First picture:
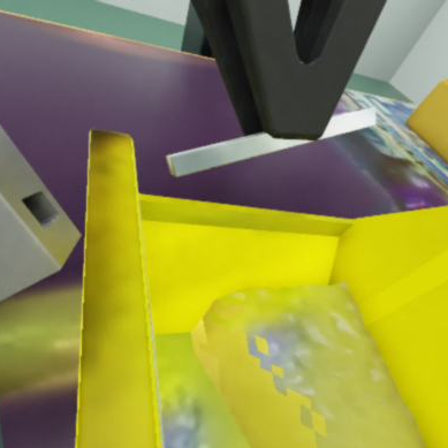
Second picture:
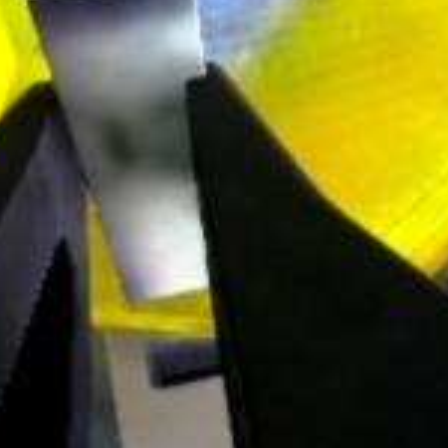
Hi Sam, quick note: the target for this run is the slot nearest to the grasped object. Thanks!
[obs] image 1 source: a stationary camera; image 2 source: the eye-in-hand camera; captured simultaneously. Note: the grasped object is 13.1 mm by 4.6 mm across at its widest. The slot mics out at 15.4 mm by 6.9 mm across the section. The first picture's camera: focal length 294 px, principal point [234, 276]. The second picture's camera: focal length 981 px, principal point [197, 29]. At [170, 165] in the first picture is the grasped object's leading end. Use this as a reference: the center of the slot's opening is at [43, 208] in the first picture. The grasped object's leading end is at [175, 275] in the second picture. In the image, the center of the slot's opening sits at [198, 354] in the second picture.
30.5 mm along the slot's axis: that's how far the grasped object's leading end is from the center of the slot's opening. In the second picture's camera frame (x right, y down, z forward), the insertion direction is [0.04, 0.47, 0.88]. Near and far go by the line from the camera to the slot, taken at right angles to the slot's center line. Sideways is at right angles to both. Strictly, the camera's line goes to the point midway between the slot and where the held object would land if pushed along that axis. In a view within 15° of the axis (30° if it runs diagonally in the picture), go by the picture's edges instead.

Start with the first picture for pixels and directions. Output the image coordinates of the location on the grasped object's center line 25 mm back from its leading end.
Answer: [263, 142]
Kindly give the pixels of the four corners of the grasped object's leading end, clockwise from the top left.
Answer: [165, 155], [171, 156], [177, 177], [170, 173]
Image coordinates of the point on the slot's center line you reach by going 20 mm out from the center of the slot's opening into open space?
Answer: [122, 169]
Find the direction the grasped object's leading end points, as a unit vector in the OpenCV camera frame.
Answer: [-0.93, 0.32, -0.19]
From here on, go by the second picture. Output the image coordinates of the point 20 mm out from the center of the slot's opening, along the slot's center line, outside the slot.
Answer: [192, 326]
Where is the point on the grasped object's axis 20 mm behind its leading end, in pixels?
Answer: [156, 190]
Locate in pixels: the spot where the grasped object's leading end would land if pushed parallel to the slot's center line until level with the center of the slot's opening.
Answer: [187, 327]
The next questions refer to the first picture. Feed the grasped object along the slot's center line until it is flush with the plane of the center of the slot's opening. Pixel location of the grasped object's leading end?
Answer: [56, 223]
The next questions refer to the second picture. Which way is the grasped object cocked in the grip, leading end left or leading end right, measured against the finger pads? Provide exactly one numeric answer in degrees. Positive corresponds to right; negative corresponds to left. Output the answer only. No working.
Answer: 0
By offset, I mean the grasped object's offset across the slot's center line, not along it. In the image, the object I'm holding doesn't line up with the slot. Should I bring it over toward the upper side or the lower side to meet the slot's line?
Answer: lower
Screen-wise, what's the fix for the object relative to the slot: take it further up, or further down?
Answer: Take it further down on the screen.
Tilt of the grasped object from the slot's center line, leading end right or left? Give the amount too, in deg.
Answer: 2 degrees right
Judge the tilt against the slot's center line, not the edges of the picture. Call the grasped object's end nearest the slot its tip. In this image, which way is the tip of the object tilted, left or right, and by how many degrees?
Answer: Right, 2 degrees
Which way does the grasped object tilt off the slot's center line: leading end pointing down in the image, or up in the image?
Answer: down
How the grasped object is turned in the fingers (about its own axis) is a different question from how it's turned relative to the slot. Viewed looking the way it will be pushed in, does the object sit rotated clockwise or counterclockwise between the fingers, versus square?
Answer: counterclockwise
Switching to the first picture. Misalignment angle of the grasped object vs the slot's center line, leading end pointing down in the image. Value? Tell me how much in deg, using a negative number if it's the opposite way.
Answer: -12
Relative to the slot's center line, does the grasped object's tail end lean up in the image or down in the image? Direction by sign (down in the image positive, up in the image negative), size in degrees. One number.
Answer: 12
